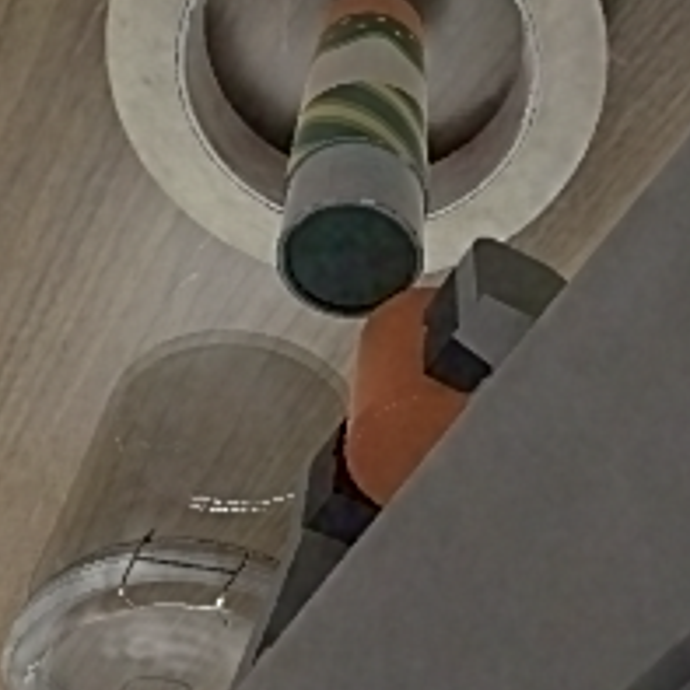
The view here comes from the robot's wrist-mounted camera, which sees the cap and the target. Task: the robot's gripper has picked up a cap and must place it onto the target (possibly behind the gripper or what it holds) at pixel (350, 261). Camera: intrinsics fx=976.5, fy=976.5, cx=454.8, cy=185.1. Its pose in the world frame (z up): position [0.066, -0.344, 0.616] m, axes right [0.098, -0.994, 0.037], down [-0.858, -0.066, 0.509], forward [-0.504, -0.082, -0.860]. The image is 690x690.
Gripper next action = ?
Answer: Swing the cap's rear end 2 degrees right, pivoting on its leading end. Shift the cap 15 mm left and 13 mm towards the camera. Then guide it straight on.
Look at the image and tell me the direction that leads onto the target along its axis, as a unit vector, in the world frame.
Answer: [0.00, 0.00, -1.00]
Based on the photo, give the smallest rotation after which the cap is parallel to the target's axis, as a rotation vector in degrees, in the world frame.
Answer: [2, -2, 0]
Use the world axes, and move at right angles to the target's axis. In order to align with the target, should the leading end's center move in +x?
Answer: yes
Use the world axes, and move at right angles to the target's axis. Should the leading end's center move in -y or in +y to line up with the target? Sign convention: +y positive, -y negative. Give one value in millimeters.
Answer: +15
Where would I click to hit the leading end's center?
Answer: x=438, y=351
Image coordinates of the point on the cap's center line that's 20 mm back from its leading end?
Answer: x=436, y=437
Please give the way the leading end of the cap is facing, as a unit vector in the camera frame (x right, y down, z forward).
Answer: [0.00, -0.48, 0.88]
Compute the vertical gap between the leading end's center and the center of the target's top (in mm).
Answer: 7 mm
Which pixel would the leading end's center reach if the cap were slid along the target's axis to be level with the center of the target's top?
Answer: x=437, y=323
